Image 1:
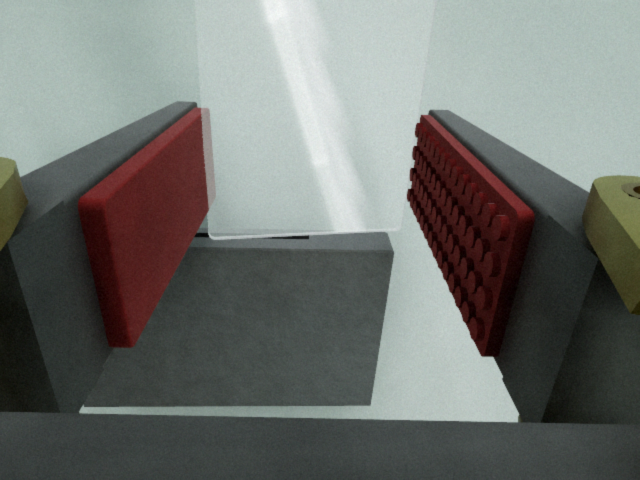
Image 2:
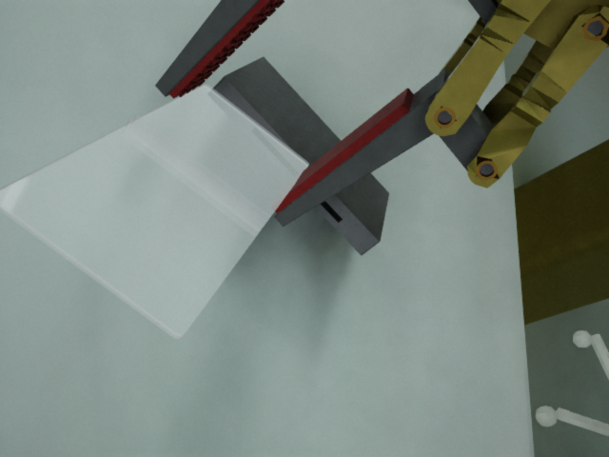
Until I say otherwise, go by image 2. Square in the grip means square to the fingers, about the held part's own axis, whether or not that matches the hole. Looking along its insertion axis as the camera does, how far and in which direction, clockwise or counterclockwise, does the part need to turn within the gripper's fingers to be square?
It needs to turn 12.7° clockwise in the fingers.
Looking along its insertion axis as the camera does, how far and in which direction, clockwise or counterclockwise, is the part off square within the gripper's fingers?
It's 12.7° counterclockwise off square in the fingers.
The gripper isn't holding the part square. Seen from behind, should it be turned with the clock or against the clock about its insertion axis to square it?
It should be turned with the clock.
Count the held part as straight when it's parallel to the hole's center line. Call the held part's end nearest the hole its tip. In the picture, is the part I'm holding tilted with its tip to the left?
No
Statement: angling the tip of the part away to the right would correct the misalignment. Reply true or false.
false
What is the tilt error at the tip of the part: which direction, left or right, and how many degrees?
Right, 2.9°
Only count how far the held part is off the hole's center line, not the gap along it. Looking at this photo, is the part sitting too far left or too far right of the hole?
It's sitting too far left.
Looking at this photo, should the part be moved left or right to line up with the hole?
It should be moved right.
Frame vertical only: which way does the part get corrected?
Toward the bottom
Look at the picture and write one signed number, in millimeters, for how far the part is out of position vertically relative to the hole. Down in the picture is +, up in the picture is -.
-19.6 mm
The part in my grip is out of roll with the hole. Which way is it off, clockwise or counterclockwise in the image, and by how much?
Counterclockwise, by 10.0°.
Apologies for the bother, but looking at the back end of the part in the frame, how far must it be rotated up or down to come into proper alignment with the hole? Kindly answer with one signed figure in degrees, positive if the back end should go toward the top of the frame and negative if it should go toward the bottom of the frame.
+1.9°
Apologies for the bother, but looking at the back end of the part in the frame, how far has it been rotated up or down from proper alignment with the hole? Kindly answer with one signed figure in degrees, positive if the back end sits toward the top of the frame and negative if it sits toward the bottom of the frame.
-1.9°
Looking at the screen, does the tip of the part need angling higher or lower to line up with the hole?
Lower
